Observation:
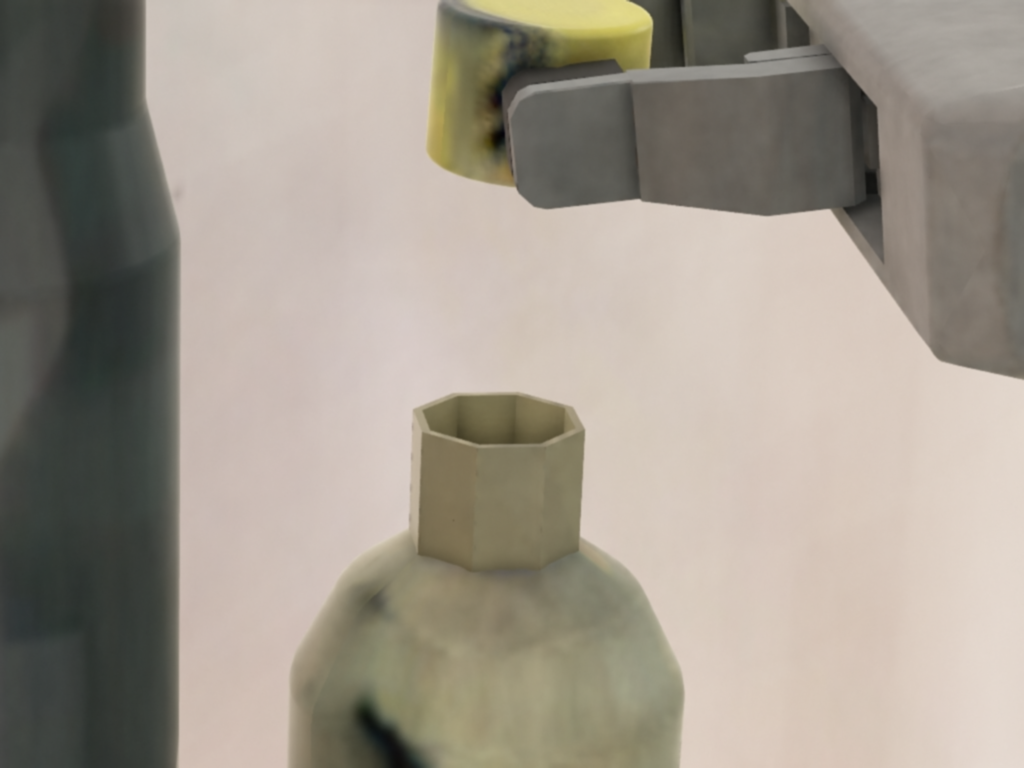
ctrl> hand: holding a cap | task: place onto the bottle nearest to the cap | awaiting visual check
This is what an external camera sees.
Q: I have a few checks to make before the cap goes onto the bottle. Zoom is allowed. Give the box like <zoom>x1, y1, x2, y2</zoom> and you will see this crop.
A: <zoom>230, 0, 840, 610</zoom>
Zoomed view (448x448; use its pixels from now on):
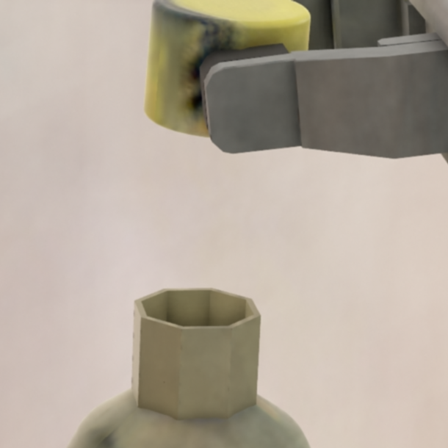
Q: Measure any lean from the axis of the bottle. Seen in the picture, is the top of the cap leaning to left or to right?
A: right
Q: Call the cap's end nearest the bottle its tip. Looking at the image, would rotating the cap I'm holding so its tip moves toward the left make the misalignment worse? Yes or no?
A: Yes
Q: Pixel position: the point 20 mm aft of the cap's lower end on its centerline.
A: [229, 27]
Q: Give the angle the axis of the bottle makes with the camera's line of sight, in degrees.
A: 70°
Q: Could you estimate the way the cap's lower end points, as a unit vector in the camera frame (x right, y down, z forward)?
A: [-0.07, 0.94, 0.33]
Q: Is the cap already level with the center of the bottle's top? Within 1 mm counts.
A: No
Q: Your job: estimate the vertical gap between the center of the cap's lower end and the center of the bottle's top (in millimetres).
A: 42.6 mm
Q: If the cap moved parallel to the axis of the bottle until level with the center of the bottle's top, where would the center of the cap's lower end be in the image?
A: [214, 307]
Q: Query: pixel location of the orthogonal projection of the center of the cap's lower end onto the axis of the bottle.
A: [204, 119]
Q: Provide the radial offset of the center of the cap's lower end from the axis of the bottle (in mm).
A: 3.8 mm
